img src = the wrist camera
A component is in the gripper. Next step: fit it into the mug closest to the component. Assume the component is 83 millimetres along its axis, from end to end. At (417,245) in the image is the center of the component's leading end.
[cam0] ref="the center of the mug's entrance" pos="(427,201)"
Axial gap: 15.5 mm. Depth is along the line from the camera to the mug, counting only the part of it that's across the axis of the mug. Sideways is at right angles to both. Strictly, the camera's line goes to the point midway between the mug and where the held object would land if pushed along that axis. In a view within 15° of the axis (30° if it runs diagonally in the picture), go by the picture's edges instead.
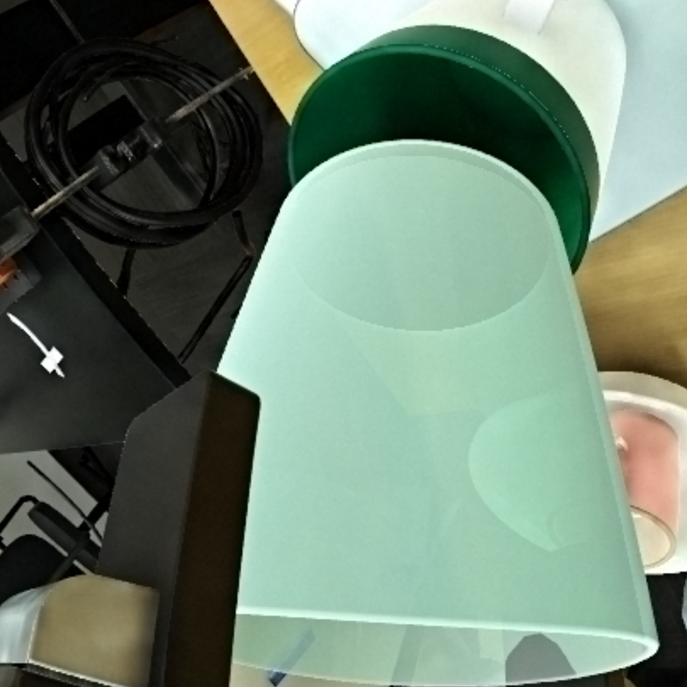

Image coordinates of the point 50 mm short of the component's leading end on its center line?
(405,470)
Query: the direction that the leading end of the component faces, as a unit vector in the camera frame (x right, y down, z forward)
[0.04, -0.73, 0.68]
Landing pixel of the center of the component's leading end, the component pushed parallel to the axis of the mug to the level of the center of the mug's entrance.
(444,206)
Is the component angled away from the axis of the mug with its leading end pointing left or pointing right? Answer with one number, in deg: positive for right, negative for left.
-22.5
